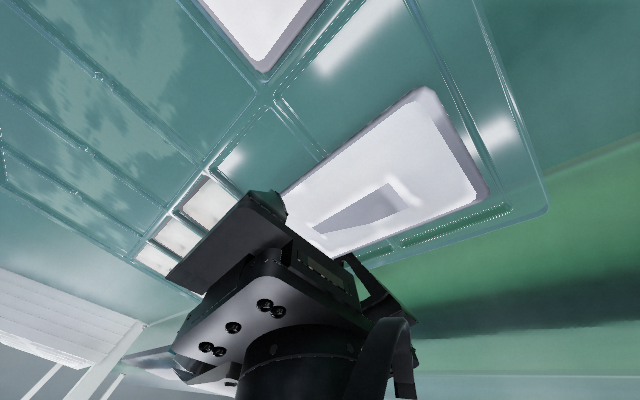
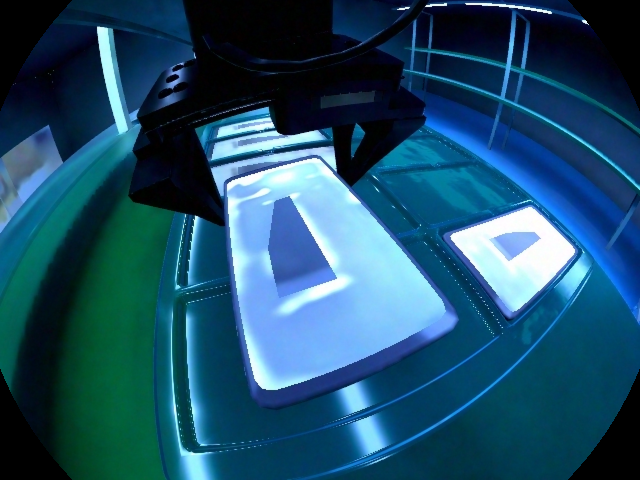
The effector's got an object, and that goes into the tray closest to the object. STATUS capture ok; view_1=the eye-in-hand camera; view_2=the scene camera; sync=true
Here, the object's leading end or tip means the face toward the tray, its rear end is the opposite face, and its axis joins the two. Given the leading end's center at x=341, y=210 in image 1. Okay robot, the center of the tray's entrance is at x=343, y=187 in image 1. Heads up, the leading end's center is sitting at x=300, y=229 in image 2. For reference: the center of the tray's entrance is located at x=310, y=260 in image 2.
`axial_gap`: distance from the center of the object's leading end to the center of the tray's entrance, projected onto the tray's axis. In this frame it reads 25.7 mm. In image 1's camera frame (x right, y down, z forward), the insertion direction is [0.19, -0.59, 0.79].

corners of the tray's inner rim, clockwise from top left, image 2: x=191, y=207, x=366, y=172, x=501, y=335, x=189, y=450
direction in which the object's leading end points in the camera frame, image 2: [0.09, 0.72, 0.69]
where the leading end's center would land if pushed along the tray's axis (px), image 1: x=344, y=192
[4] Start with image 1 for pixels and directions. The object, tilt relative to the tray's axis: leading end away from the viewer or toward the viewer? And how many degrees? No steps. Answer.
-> 4.2° toward
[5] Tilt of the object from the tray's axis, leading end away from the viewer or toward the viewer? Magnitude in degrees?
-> 4.2° toward
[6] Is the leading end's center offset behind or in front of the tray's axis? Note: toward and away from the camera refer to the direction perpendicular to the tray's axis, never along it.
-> behind
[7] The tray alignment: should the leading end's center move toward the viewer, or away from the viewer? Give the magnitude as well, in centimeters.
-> 0.49 cm toward
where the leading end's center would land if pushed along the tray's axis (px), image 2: x=303, y=259
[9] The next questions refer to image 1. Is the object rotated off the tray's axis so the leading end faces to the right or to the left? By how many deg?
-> 1.8° left
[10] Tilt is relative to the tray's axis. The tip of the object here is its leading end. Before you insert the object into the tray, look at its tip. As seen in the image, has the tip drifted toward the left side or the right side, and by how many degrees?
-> The left side, 1.8 degrees
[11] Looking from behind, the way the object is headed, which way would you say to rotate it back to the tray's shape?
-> Clockwise.
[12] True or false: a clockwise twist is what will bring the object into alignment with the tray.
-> True
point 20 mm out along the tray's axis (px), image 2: x=309, y=237
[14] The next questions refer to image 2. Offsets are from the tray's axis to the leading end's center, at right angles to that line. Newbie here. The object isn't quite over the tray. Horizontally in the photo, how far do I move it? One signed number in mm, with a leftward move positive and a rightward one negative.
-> -4.8 mm
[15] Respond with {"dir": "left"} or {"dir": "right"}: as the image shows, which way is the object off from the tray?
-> {"dir": "left"}
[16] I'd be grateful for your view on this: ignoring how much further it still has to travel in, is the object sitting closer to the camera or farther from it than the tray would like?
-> farther
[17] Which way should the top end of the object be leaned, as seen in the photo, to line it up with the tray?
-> Right
